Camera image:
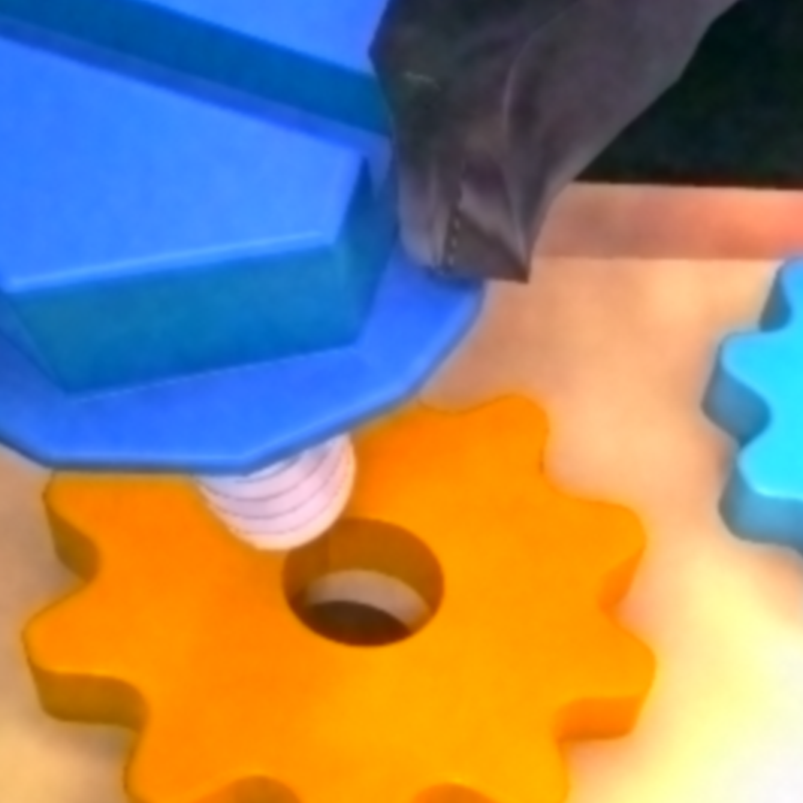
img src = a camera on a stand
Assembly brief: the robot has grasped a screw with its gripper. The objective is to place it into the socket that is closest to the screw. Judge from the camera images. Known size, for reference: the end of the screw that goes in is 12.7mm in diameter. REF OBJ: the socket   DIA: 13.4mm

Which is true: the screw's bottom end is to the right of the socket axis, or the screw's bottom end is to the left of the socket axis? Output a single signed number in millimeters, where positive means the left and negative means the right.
6.7
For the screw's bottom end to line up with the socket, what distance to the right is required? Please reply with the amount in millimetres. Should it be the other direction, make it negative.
6.7
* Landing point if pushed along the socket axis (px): [282, 572]
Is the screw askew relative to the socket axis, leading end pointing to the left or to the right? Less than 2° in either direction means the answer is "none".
Right
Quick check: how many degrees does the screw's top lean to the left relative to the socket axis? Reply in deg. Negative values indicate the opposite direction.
6
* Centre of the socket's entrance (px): [364, 580]
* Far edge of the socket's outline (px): [365, 516]
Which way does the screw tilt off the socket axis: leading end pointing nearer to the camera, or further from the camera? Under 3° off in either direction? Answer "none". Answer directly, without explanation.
Further
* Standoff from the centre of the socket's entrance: 12.7 mm
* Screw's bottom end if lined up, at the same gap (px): [370, 498]
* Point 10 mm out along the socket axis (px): [369, 517]
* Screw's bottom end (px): [282, 488]
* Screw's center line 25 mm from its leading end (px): [232, 358]
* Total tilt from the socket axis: 16°
